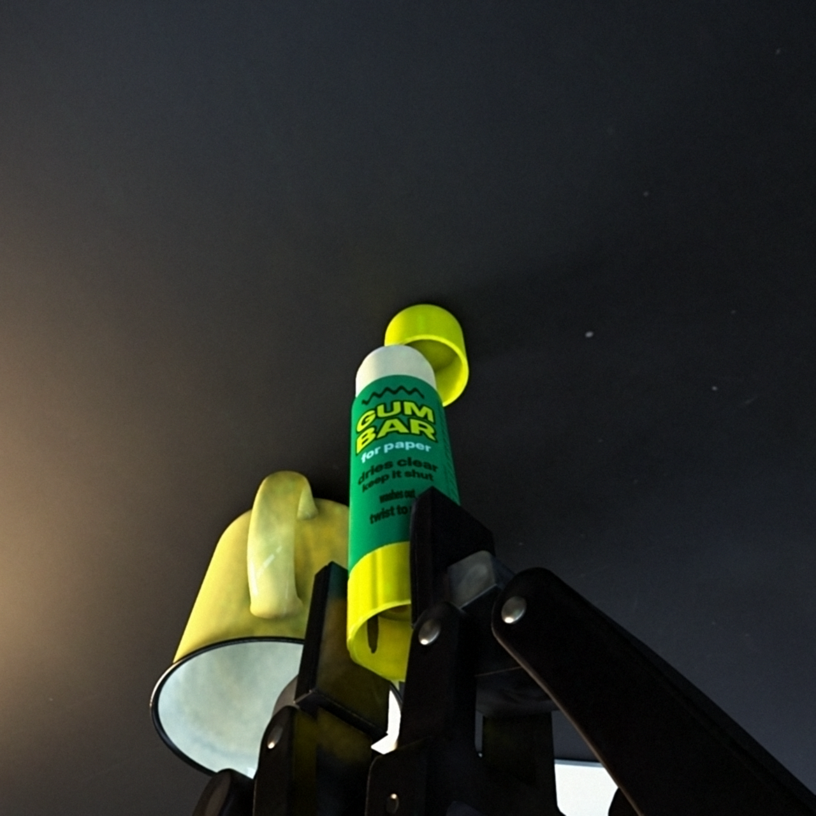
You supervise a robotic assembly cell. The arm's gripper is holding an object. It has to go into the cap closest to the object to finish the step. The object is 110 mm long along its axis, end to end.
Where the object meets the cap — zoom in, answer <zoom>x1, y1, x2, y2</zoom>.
<zoom>240, 240, 580, 580</zoom>
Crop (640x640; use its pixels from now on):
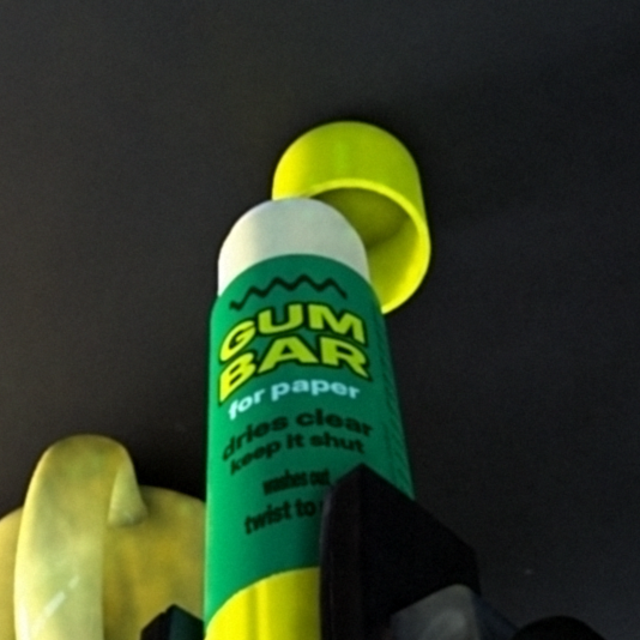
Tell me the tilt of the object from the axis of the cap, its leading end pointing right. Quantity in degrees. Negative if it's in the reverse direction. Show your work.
Leading end at (292, 252)
50 mm back along its center line: (304, 425)
If it were straight, that would be at (285, 410)
The difference has a component of 18.9 px right
At about 6.48 px/mm, that's 18.9 / 6.48 = 2.9 mm
Its back end leans asin(2.9 / 50) = 3° that way, so its leading end points left
Final answer: -3
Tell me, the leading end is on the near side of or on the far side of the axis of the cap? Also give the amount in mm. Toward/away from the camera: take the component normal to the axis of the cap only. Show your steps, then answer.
Leading end at (292, 252), cap at (349, 252)
Gap along the axis ≈ 3.2 mm
Pushed straight in, it lands at (292, 244)
Its miss has a component of 8.1 px to the near side
Scale that way ≈ 4.64 px/mm
Offset = 8.1 / 4.64 = 1.7 mm
Final answer: Near side, 1.7 mm
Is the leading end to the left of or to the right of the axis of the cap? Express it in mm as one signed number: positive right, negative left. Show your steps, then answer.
Leading end at (292, 252), cap at (349, 252)
Gap along the axis ≈ 3.2 mm
Pushed straight in, it lands at (292, 244)
Its miss has a component of 56.7 px left
Scale that way ≈ 5.28 px/mm
Offset = 56.7 / 5.28 = 10.7 mm
Final answer: -10.7
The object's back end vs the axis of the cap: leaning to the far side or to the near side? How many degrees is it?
Far side, 3°
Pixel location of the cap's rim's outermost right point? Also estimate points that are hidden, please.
(422, 252)
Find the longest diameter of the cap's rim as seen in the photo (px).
146 px
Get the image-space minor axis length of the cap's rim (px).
127 px
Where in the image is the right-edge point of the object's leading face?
(358, 250)
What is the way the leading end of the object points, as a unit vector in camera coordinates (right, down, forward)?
[-0.05, -0.58, 0.82]
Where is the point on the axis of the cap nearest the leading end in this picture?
(349, 260)
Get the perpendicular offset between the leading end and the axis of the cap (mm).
10.9 mm
